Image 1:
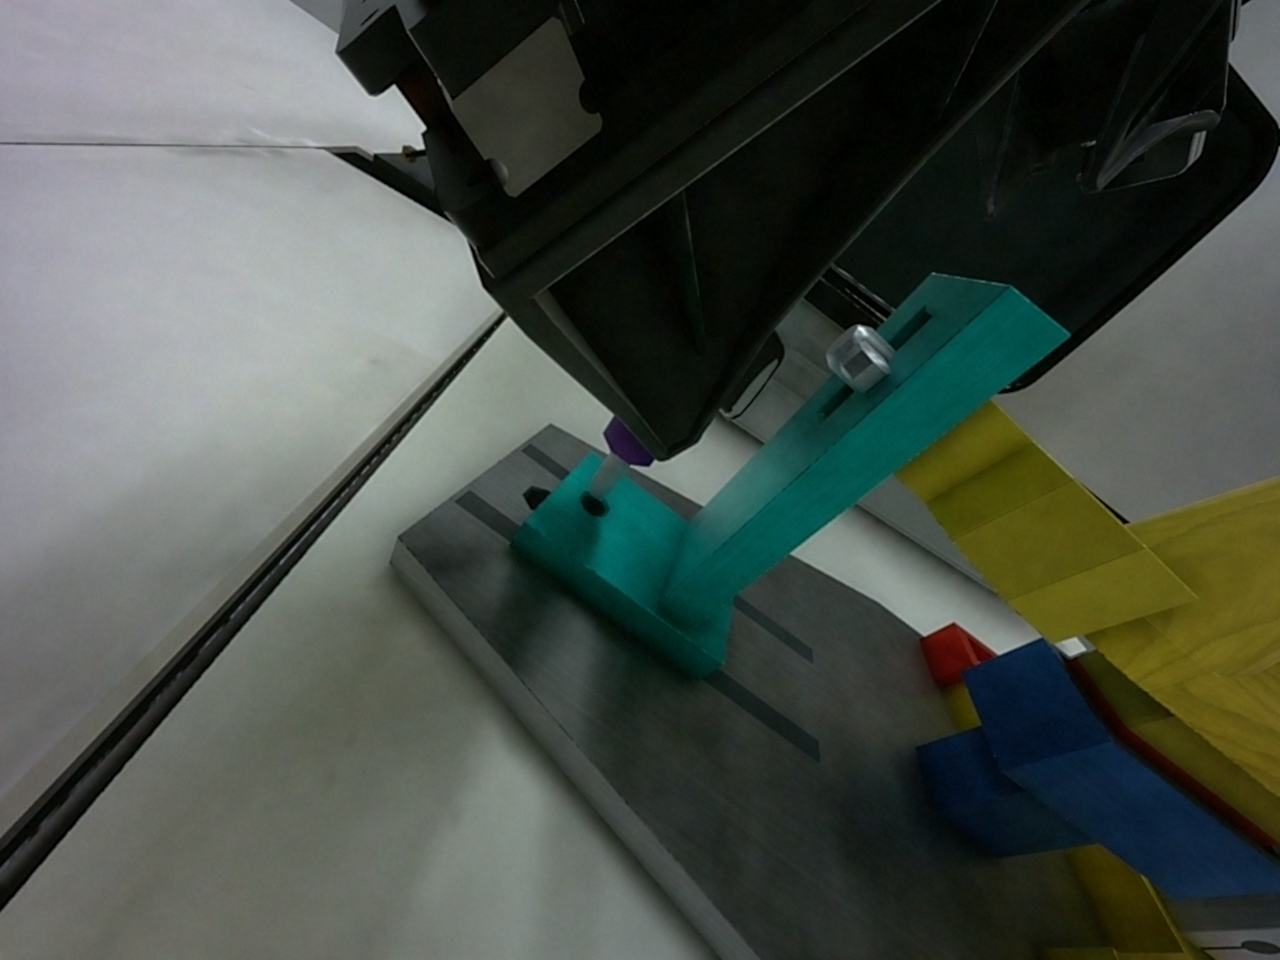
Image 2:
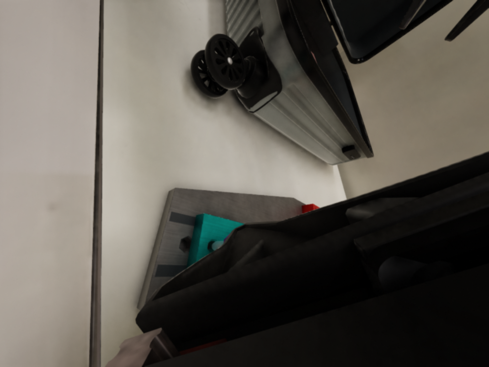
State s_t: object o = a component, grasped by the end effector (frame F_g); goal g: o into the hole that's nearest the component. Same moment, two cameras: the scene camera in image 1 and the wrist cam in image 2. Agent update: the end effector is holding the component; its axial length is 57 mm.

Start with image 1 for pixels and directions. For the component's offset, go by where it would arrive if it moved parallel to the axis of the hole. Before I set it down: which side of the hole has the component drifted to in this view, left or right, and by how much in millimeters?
Left, 1.8 millimeters
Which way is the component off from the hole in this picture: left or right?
left
